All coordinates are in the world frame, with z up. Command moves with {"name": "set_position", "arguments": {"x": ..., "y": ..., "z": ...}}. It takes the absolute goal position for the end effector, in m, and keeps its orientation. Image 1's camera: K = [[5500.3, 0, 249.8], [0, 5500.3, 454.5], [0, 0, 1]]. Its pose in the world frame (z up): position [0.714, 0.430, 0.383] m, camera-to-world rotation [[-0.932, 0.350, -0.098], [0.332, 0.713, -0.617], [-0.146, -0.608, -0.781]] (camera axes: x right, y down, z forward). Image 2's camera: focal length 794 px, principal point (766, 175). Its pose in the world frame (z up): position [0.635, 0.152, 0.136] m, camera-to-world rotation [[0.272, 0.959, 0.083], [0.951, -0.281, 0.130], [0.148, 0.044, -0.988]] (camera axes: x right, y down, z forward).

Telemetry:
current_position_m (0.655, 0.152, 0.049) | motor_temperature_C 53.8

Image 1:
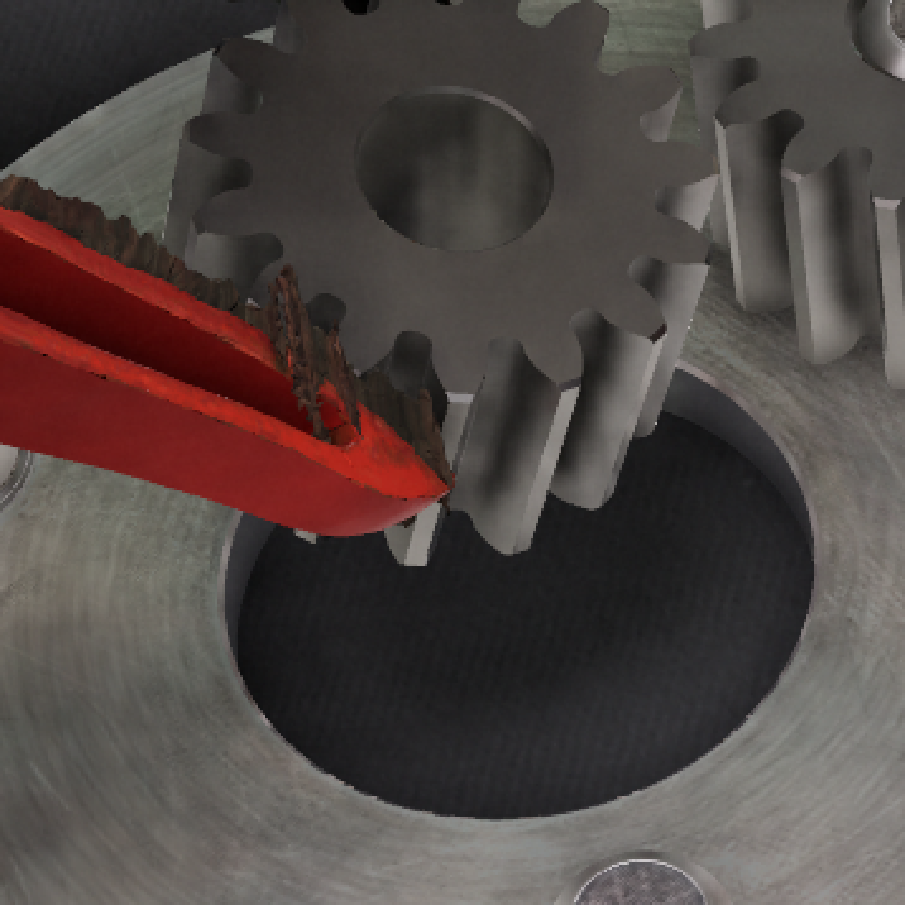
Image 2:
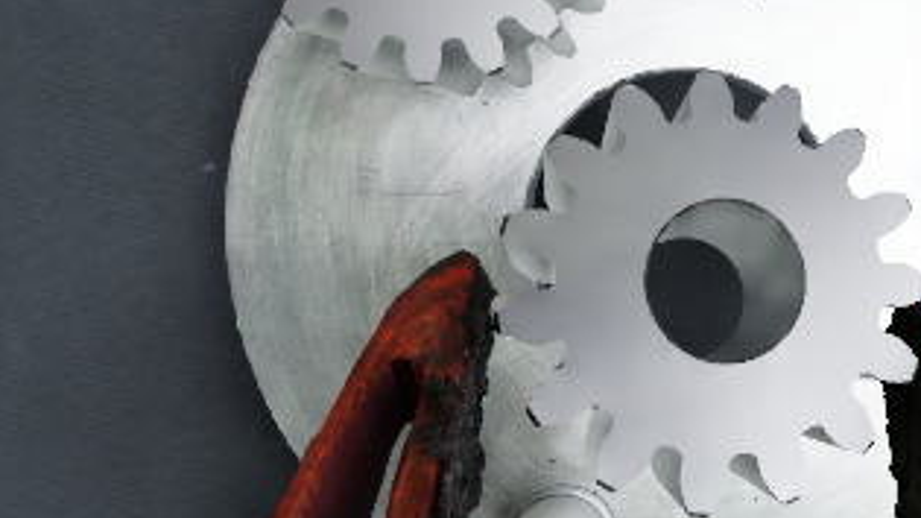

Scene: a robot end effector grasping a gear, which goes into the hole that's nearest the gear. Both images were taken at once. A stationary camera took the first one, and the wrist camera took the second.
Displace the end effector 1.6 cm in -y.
{"name": "set_position", "arguments": {"x": 0.655, "y": 0.136, "z": 0.049}}
